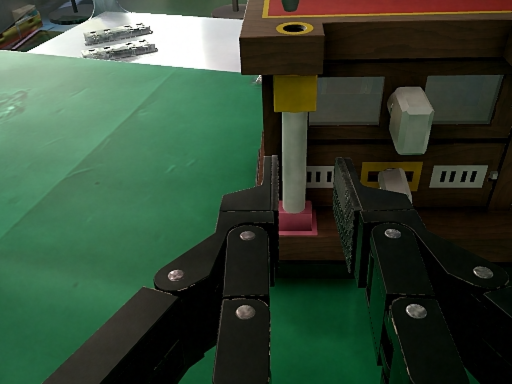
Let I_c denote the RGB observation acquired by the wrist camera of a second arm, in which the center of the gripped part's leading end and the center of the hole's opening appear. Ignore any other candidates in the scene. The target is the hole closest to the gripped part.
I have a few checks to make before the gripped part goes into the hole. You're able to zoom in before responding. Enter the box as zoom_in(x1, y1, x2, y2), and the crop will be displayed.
zoom_in(250, 0, 350, 100)
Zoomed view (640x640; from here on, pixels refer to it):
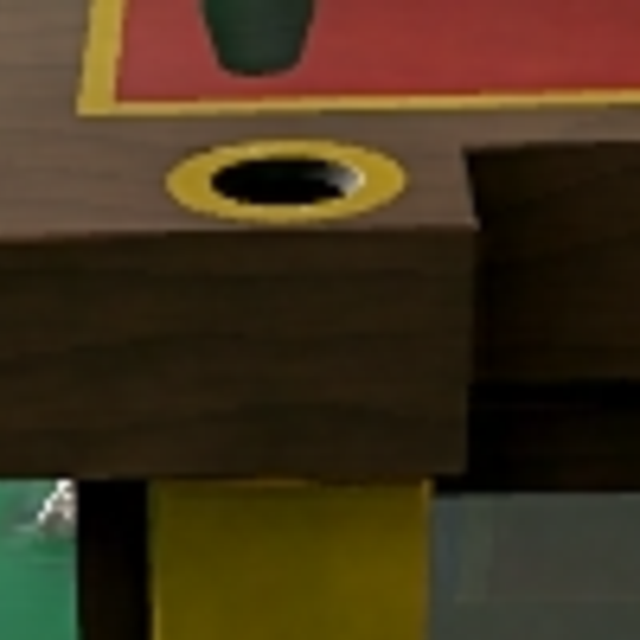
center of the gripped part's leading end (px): (259, 70)
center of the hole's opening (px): (285, 180)
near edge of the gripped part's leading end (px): (259, 79)
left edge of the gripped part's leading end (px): (211, 71)
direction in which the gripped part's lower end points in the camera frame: [0.05, 0.86, 0.51]
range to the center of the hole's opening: 17.8 cm
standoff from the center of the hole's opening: 8 mm
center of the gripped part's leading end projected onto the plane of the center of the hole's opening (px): (258, 216)
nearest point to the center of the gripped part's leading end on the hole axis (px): (287, 36)
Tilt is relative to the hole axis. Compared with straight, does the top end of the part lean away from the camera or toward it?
away
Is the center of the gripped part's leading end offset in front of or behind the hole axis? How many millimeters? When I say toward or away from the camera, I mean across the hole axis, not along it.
6 mm in front
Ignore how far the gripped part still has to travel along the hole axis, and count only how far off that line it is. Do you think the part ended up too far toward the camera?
Yes
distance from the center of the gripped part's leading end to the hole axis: 6 mm
